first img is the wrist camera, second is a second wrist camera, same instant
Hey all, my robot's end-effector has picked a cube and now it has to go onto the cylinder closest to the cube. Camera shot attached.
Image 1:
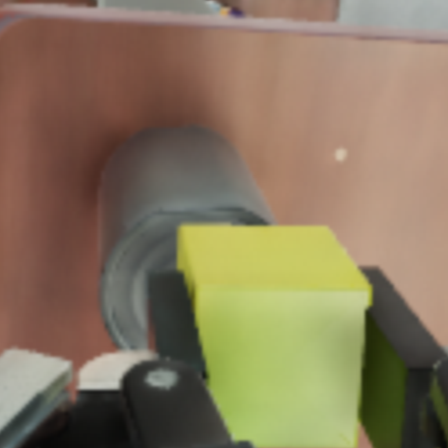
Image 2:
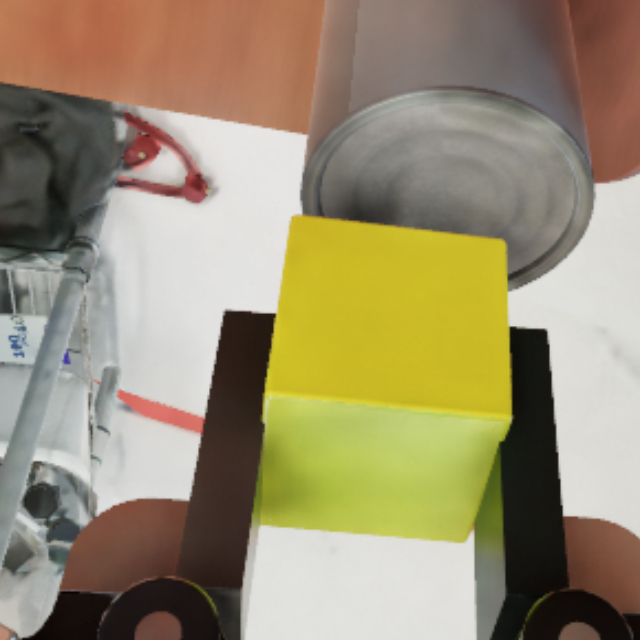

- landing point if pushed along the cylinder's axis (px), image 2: [388, 227]
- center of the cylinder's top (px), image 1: [199, 295]
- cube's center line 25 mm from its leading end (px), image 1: [273, 359]
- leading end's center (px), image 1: [248, 296]
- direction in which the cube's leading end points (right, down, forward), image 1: [0.04, -0.27, 0.96]
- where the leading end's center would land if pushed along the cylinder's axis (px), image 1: [238, 267]
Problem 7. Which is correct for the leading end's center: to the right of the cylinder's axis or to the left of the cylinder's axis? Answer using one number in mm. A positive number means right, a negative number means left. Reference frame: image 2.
-8.7
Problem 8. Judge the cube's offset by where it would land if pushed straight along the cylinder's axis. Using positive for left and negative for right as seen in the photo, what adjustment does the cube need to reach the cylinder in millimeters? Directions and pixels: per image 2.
-8.7 mm
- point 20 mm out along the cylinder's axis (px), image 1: [211, 342]
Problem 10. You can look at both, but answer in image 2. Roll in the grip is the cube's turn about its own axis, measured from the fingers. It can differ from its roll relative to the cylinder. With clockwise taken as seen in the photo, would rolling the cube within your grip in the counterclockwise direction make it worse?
No
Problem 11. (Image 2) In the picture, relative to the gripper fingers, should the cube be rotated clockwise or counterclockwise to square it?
It should be rotated counterclockwise.
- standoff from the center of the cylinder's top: 13.6 mm
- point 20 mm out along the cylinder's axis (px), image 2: [448, 306]
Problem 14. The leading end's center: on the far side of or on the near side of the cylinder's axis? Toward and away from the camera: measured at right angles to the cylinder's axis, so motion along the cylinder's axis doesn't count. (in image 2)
far side
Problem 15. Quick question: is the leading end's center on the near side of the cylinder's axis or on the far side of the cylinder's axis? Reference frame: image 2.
far side
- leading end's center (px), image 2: [385, 295]
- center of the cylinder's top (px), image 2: [447, 202]
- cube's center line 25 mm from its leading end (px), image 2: [376, 450]
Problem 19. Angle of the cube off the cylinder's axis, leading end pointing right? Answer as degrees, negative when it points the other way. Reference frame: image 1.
-1
